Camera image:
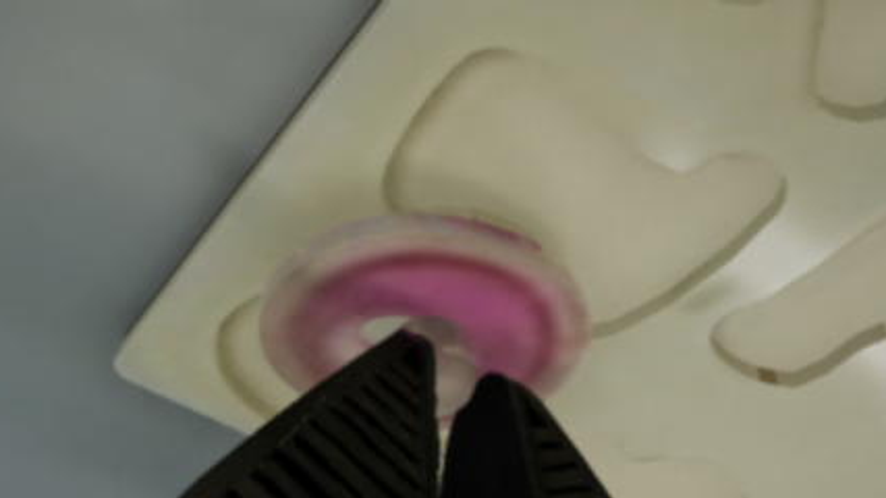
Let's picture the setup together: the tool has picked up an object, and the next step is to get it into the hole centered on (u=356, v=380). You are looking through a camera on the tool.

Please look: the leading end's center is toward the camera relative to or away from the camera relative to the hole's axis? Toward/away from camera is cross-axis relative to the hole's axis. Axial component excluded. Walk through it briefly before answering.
Leading end at [425, 328], hole at [356, 380]
Gap along the axis ≈ 8.4 mm
Pushed straight in, it lands at [431, 284]
Its miss has a component of 106.5 px toward the camera
Scale that way ≈ 4.42 px/mm
Offset = 106.5 / 4.42 = 24.1 mm
So: Toward
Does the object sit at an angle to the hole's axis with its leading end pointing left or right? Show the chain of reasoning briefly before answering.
Leading end at [425, 328]
10 mm back along its center line: [431, 388]
If it were straight, that would be at [418, 386]
The difference has a component of 13.9 px right
At about 7.87 px/mm, that's 13.9 / 7.87 = 1.8 mm
Its tail end leans asin(1.8 / 10) = 10° that way, so its leading end points left
So: Left
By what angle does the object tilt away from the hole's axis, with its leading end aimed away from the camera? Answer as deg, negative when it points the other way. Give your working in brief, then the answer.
Leading end at [425, 328]
10 mm back along its center line: [431, 388]
If it were straight, that would be at [418, 386]
The difference has a component of 0.6 px away from the camera
At about 4.92 px/mm, that's 0.6 / 4.92 = 0.1 mm
Its tail end leans asin(0.1 / 10) = 1° that way, so its leading end points toward the camera
So: -1
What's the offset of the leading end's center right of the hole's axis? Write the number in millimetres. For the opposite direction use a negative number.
+8.8
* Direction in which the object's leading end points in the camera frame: [-0.09, -0.74, 0.66]
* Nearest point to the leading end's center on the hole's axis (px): [348, 423]
